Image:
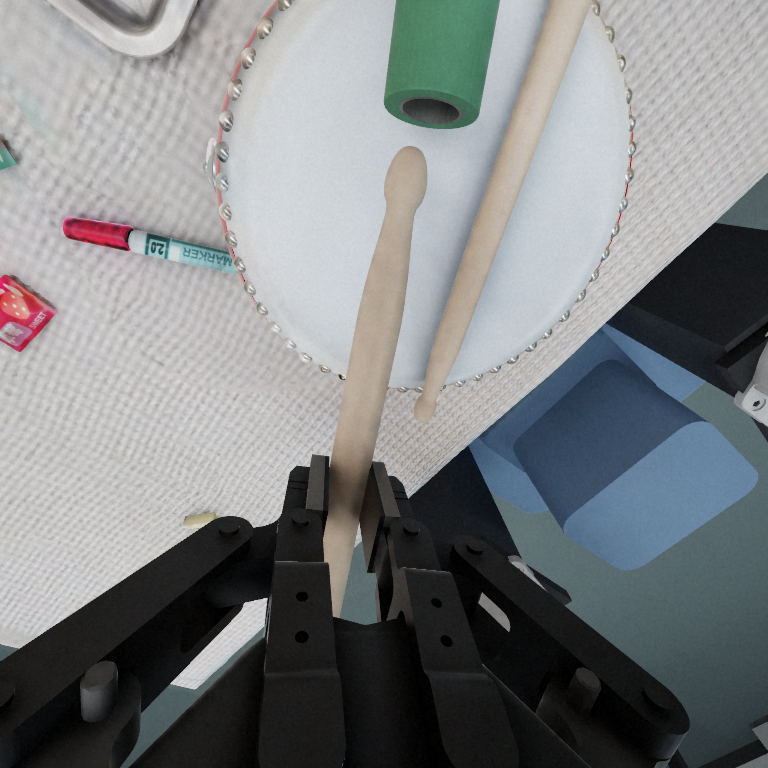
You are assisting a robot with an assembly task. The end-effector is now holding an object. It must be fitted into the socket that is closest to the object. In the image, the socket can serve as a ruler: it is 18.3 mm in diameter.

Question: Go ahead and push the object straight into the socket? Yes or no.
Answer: No. Swing the object's rear end 3.0 degrees to the right, pivoting on its leading end. Shift the object 3.8 mm to the right and 8.4 mm further from the camera. Then slide it straight in.
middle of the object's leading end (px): (412, 147)
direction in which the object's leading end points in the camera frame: [0.19, -0.95, -0.26]
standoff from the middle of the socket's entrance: 13.1 mm
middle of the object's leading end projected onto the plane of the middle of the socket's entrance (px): (420, 98)
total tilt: 3.1 degrees
